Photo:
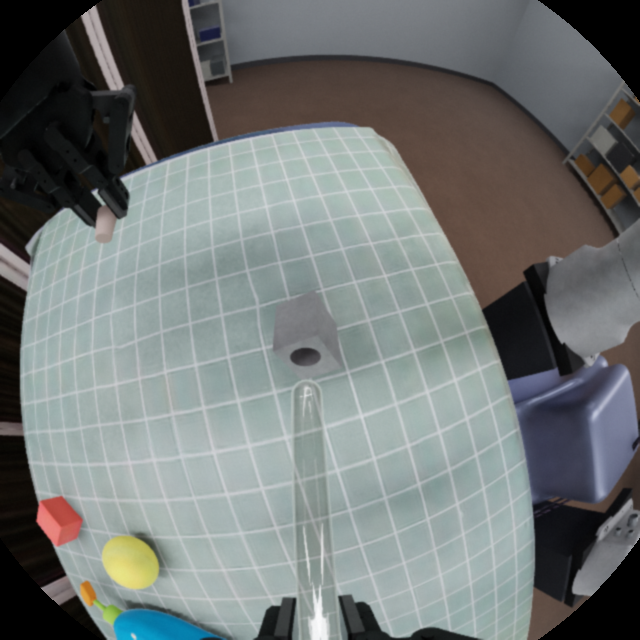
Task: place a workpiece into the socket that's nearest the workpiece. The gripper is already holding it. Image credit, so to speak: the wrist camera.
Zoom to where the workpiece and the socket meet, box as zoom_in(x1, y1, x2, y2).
zoom_in(240, 300, 400, 460)
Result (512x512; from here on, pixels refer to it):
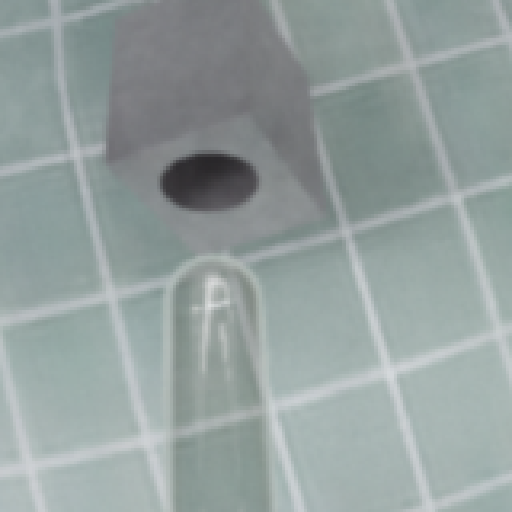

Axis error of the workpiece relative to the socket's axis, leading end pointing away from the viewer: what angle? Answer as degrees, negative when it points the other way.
0

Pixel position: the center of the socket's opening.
[209, 183]

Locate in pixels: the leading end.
[212, 261]

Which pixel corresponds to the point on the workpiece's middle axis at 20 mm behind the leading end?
[215, 352]

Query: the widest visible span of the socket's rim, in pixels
98

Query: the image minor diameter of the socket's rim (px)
59

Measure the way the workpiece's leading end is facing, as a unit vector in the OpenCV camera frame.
[-0.06, -0.71, 0.71]

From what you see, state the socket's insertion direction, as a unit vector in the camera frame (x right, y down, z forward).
[-0.06, -0.71, 0.70]

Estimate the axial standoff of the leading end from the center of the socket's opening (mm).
21

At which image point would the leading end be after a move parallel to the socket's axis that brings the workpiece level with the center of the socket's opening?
[209, 177]

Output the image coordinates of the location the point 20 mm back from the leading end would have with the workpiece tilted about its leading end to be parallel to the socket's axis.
[215, 352]
